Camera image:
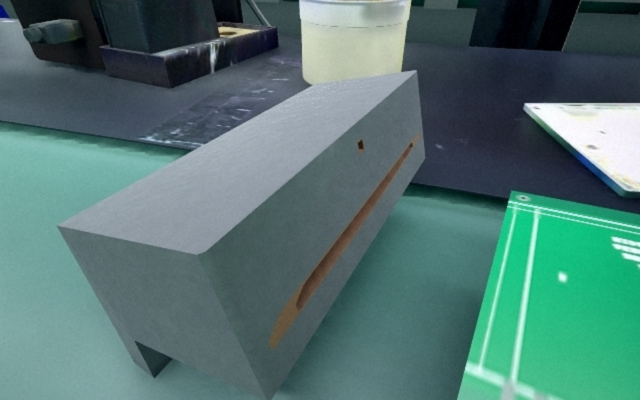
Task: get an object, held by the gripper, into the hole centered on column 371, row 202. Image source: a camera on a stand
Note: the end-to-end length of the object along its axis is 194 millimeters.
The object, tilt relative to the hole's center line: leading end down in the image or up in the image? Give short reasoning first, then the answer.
Leading end at (489, 275)
20 mm back along its center line: (590, 306)
If it were straight, that would be at (594, 291)
The difference has a component of 16.1 px down in the image
At about 4.81 px/mm, that's 16.1 / 4.81 = 3.3 mm
Its tail end leans asin(3.3 / 20) = 9° that way, so its leading end points up in the image
So: up
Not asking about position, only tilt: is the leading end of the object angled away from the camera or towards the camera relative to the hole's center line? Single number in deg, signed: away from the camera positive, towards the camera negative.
-5
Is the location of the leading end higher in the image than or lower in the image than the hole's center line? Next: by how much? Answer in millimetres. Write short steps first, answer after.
Leading end at (489, 275), hole at (371, 202)
Gap along the axis ≈ 31.3 mm
Pushed straight in, it lands at (368, 256)
Its miss has a component of 53.9 px down in the image
Scale that way ≈ 3.53 px/mm
Offset = 53.9 / 3.53 = 15.3 mm
So: 15.3 mm lower
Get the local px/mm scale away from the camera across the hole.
1.4
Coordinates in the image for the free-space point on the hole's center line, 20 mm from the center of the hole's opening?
(444, 207)
